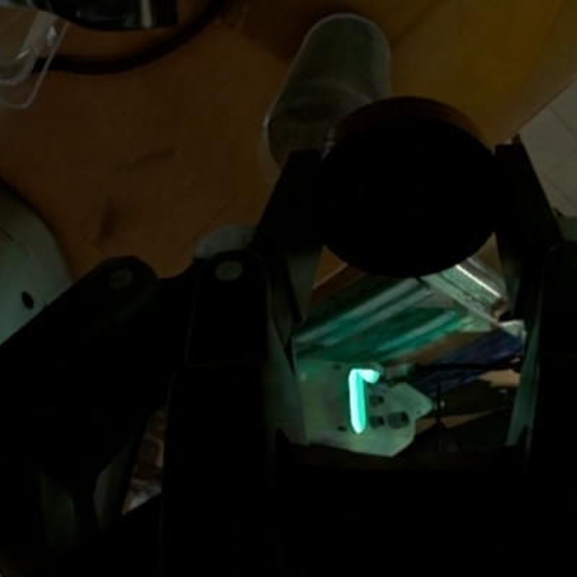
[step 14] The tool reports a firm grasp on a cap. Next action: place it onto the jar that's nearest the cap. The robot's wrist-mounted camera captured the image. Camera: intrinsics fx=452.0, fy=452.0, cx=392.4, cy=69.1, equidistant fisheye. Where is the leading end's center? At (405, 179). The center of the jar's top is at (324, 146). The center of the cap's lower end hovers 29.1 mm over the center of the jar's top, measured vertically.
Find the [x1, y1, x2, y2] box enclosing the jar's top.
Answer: [268, 94, 383, 191]
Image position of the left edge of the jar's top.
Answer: (267, 139)
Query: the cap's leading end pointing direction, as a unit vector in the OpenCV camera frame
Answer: [-0.04, -0.31, 0.95]
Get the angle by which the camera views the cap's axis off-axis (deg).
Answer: 32°
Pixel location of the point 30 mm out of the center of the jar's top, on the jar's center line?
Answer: (311, 207)
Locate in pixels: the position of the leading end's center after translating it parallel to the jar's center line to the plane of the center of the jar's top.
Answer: (401, 122)
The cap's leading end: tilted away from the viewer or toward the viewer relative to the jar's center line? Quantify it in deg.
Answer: away, 4°
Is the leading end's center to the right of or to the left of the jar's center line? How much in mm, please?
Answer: right, 23 mm
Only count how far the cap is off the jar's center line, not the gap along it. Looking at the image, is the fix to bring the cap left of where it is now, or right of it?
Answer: The fix is to bring it left.
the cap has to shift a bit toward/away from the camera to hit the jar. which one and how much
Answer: away, 12 mm
